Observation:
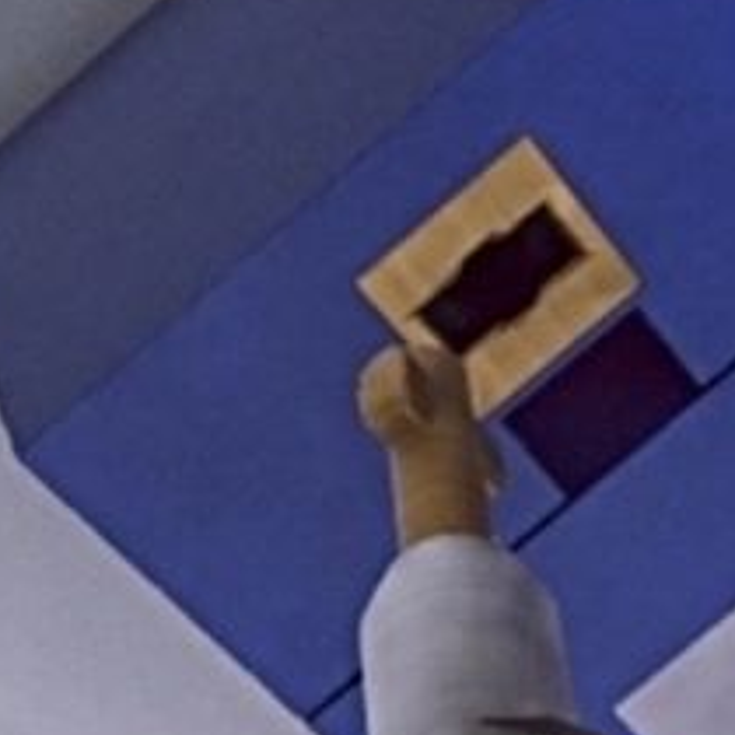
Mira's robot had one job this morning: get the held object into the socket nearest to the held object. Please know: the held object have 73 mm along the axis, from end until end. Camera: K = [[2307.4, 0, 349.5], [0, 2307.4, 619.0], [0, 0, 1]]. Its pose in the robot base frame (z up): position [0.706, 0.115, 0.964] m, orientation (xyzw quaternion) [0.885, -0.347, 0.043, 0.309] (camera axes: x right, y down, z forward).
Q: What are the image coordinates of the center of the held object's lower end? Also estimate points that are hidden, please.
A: (422, 358)

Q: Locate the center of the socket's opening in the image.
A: (502, 283)

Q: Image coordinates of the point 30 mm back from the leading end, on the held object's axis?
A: (461, 642)

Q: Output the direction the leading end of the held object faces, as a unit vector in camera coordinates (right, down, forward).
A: [-0.05, -0.65, 0.76]

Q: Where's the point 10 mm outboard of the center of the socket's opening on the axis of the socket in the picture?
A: (546, 335)

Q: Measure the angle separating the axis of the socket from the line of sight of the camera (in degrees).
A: 32 deg

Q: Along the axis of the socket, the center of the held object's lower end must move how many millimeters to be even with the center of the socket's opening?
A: 23 mm

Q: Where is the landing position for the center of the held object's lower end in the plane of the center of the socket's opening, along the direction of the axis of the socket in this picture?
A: (330, 234)

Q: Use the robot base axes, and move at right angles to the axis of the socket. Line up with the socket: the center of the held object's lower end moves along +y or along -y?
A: -y

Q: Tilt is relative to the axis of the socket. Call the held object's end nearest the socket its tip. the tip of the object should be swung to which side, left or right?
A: left

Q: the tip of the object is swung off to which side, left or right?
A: right

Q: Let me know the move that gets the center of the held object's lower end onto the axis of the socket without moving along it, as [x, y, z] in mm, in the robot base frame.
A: [7.7, -13.6, 0.0]

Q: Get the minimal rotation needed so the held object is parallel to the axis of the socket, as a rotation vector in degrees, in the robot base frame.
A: [2, 16, 0]

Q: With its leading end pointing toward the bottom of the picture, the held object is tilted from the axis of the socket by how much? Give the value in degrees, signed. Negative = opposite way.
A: -8

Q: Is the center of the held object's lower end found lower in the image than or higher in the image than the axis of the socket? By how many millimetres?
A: higher, 6 mm

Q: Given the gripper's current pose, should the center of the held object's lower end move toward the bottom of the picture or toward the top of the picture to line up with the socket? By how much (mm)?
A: down, 6 mm
